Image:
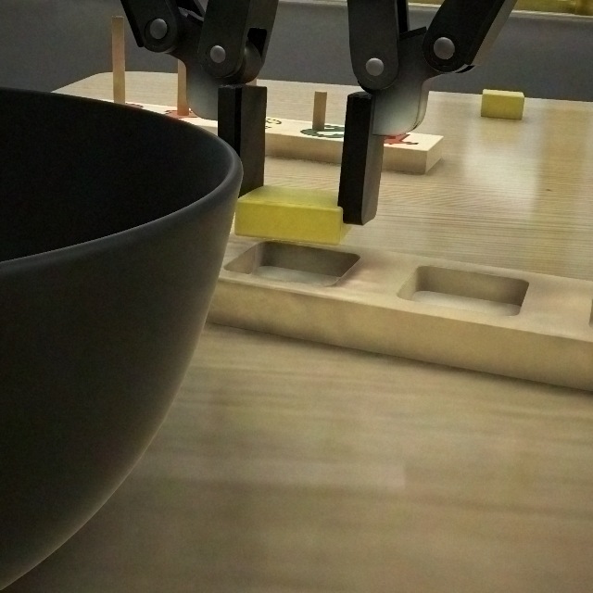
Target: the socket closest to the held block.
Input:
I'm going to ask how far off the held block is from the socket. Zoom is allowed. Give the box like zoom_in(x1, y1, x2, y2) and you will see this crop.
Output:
zoom_in(160, 120, 420, 380)
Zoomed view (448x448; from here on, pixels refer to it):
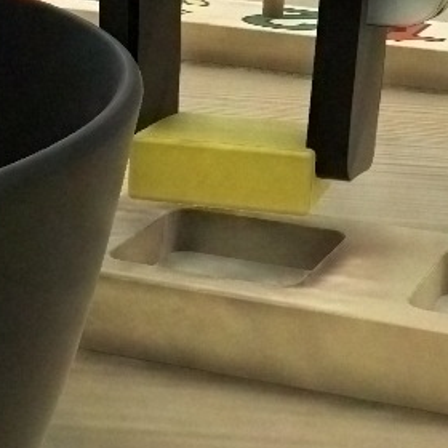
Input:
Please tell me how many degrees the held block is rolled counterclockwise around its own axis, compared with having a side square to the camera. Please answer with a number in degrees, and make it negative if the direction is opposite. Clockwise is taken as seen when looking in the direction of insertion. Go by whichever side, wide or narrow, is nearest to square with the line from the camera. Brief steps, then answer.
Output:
Across its leading end, its midline runs from [148, 183] to [322, 201]
Square to the camera, that would run from [146, 186] to [322, 198]
So it's rolled about 10° clockwise
So: -10
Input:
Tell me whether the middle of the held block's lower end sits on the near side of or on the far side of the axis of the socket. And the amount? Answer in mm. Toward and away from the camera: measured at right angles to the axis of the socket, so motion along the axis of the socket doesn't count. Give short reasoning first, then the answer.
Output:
Leading end at [234, 192], socket at [231, 244]
Gap along the axis ≈ 9.4 mm
Pushed straight in, it lands at [231, 244]
Its miss has a component of 0.6 px to the near side
Scale that way ≈ 1.67 px/mm
Offset = 0.6 / 1.67 = 0.4 mm
So: 0.4 mm to the near side
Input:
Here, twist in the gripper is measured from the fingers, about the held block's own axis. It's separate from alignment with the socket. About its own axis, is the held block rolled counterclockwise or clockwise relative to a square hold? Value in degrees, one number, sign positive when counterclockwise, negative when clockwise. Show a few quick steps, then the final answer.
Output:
Across its leading end, its midline runs from [148, 183] to [322, 201]
Square in the fingers, that would run from [151, 181] to [319, 203]
So it's rolled about 7° counterclockwise
So: 7
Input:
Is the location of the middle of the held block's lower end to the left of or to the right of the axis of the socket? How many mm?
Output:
0.0 mm
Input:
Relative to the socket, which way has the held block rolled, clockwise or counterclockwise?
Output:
Counterclockwise
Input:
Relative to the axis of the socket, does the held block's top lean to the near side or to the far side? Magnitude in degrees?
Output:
4° to the far side
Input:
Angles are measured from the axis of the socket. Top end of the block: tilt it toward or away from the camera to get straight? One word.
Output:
toward
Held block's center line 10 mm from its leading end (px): [238, 134]
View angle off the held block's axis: 79°
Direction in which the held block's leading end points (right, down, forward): [-0.06, 0.96, 0.26]
